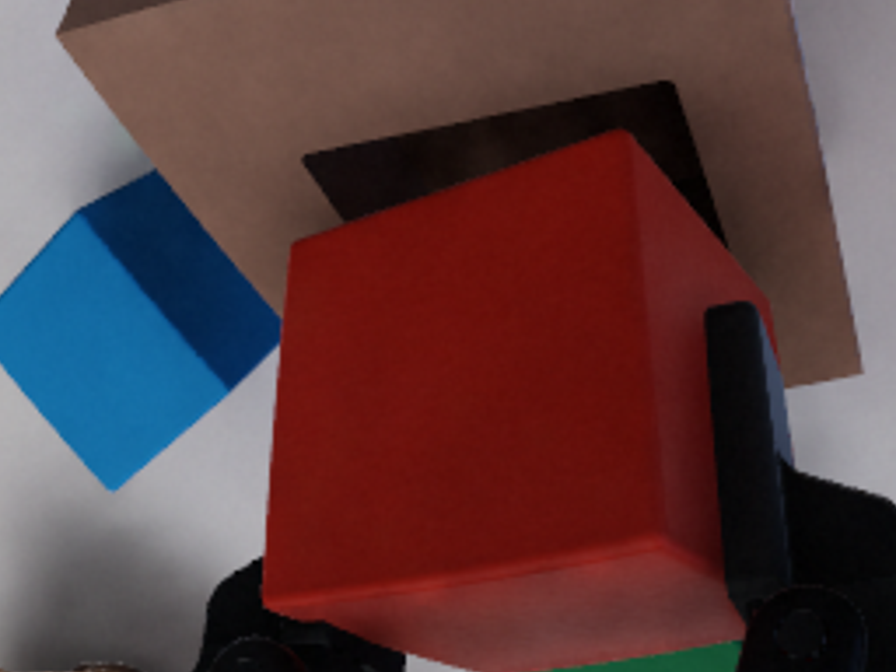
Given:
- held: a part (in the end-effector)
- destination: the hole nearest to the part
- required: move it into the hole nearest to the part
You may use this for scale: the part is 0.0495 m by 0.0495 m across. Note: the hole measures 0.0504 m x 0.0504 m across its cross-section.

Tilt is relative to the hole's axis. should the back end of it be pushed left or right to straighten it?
left

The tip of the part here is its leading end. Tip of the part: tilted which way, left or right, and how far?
2° to the left

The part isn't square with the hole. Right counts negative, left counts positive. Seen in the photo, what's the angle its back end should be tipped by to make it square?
2°

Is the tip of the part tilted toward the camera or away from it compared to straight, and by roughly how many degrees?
Toward the camera, 5°

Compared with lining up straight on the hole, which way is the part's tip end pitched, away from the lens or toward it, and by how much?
Toward the lens, 5°

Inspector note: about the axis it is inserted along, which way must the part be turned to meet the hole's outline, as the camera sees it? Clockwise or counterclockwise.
clockwise

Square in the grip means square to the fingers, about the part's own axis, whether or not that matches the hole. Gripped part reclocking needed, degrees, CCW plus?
-10°
